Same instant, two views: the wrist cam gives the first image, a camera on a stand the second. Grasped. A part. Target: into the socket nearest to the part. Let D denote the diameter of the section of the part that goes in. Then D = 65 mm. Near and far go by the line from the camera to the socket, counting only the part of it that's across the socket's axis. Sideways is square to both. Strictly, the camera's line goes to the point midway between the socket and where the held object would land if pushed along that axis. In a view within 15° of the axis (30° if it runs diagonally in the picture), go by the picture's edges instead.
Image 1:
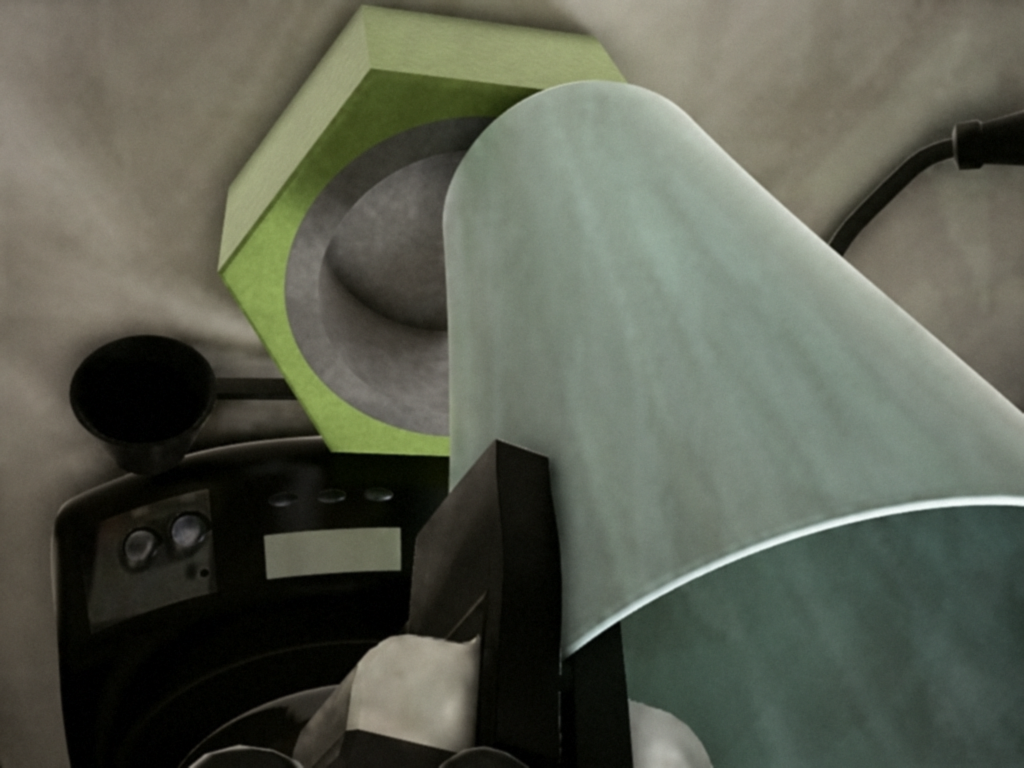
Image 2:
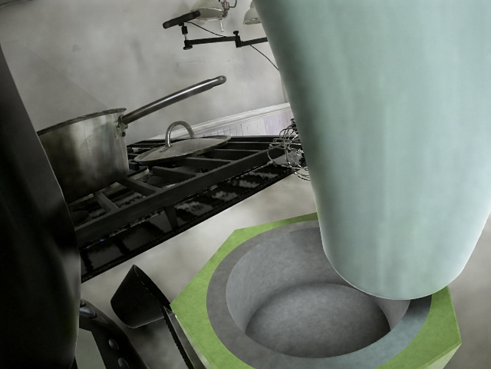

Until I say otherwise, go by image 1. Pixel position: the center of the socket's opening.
[472, 293]

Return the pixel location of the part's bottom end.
[578, 204]

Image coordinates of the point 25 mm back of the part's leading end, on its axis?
[607, 271]

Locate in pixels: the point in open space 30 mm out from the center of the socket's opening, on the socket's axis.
[491, 369]

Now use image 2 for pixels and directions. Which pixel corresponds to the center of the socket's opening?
[319, 275]

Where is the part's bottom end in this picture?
[395, 243]

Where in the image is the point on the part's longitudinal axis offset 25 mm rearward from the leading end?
[403, 184]

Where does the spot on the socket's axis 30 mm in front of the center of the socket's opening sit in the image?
[316, 200]

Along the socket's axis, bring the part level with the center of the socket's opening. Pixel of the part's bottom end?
[393, 254]

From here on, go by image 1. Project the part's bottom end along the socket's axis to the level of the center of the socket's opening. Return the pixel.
[572, 193]

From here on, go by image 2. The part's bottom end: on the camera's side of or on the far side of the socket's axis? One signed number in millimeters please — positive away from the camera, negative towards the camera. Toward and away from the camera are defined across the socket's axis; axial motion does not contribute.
14.9

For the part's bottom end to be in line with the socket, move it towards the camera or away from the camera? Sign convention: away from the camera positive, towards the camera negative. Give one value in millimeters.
-14.9

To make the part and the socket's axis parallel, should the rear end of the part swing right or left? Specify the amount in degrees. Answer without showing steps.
0 degrees

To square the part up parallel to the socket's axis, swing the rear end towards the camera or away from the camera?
Away

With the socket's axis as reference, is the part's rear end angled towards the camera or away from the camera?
Towards

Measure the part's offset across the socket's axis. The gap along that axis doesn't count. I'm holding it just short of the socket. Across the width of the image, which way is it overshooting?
To the right.

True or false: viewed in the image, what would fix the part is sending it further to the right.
False
